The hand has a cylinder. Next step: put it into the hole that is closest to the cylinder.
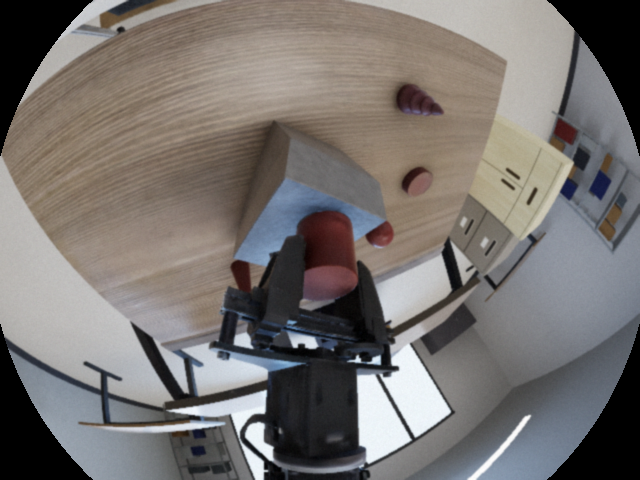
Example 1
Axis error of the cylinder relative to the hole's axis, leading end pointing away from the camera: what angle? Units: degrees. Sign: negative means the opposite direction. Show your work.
If it were straight, the cylinder would be seen about 59° from end-on
It's seen about 47° from end-on
Its back end leans 59 - 47 = 12° toward the camera, so its leading end points away from the camera
Final answer: 12
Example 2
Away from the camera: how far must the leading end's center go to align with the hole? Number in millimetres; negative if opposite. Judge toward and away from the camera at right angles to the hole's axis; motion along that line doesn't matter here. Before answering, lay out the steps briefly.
Leading end at (323, 232), hole at (323, 227)
Gap along the axis ≈ 8.3 mm
Pushed straight in, it lands at (323, 222)
Its miss has a component of 5.5 px toward the camera
Scale that way ≈ 0.79 px/mm
Offset = 5.5 / 0.79 = 7.0 mm
Final answer: 7.0
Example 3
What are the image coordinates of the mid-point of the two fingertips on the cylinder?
(323, 258)
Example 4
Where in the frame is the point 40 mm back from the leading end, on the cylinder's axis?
(324, 285)
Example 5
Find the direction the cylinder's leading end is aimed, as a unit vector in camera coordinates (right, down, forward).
[-0.01, -0.75, 0.66]
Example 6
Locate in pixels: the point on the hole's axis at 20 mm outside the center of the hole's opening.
(323, 253)
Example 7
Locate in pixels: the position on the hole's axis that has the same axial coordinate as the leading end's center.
(323, 237)
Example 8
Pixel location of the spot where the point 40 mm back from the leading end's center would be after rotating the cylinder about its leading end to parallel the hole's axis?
(324, 290)
